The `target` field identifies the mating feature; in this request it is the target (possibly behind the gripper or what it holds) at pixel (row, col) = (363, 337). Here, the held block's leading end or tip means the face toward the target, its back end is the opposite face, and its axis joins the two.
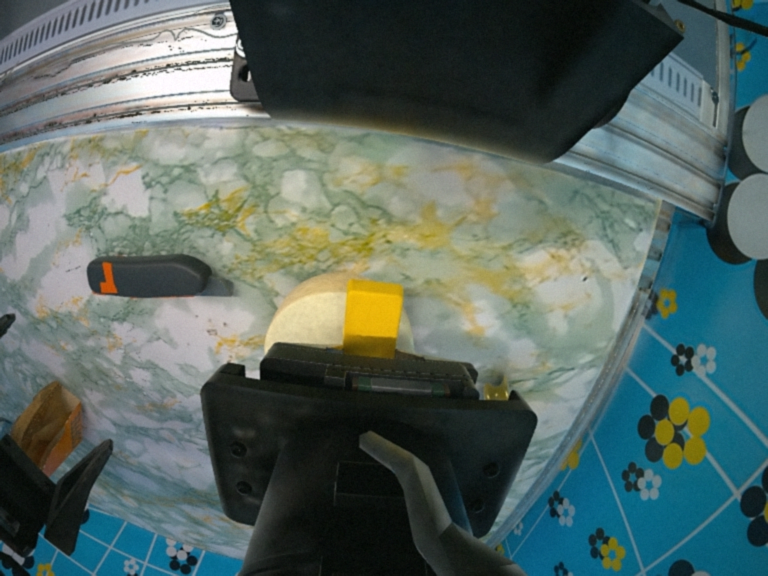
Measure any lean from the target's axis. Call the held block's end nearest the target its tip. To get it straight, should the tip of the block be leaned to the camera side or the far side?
Lean it 3° to the camera side.
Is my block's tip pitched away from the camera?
Yes.
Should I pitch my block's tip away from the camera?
No.
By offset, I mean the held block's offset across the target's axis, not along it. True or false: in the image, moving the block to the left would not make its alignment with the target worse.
True
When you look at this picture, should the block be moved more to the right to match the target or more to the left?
left
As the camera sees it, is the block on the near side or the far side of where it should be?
the near side
